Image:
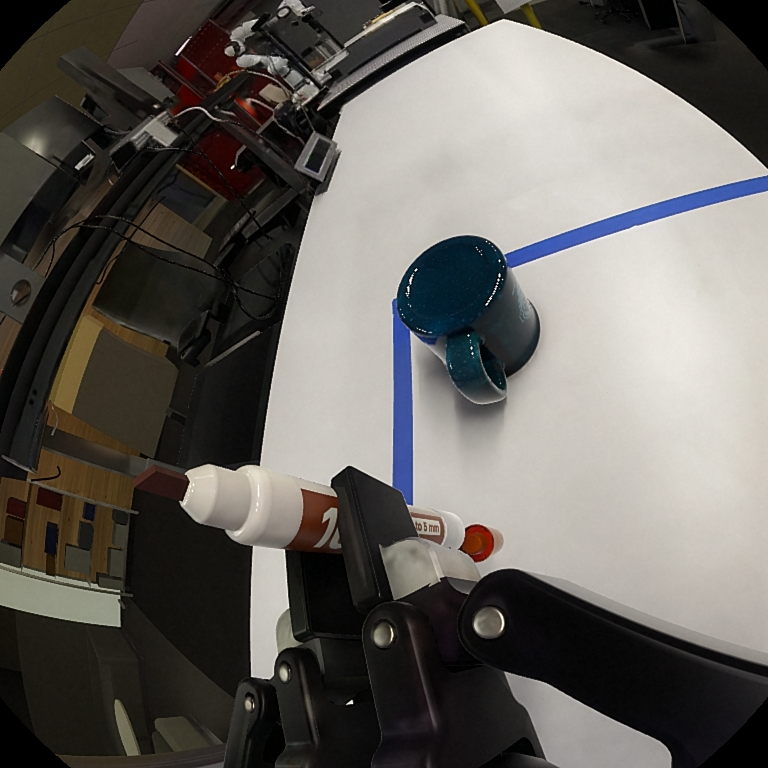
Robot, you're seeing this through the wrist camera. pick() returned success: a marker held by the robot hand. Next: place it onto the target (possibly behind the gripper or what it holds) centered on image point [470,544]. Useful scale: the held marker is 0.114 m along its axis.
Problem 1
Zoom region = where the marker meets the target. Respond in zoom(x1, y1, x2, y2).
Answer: zoom(420, 470, 520, 570)
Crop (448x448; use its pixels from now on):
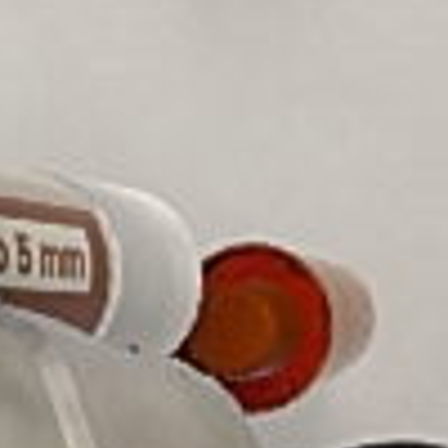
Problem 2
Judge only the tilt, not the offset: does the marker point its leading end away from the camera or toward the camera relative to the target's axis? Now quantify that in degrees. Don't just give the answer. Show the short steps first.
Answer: Leading end at [112, 284]
10 mm back along its center line: [59, 280]
If it were straight, that would be at [59, 284]
The difference has a component of 0.6 px away from the camera
At about 10.37 px/mm, that's 0.6 / 10.37 = 0.1 mm
Its rear end leans asin(0.1 / 10) = 1° that way, so its leading end points toward the camera
=> 1° toward
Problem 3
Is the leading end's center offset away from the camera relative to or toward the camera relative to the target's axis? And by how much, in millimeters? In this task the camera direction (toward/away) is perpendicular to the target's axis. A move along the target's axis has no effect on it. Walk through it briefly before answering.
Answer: Leading end at [112, 284], target at [228, 331]
Gap along the axis ≈ 23.2 mm
Pushed straight on, it lands at [211, 281]
Its miss has a component of 14.2 px away from the camera
Scale that way ≈ 8.94 px/mm
Offset = 14.2 / 8.94 = 1.6 mm
=> 1.6 mm away
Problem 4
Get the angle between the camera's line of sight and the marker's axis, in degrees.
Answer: 27
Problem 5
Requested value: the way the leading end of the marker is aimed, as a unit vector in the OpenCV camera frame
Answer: [0.60, 0.39, 0.70]
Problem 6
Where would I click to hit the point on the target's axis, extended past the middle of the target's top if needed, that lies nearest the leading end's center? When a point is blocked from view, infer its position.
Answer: [129, 342]
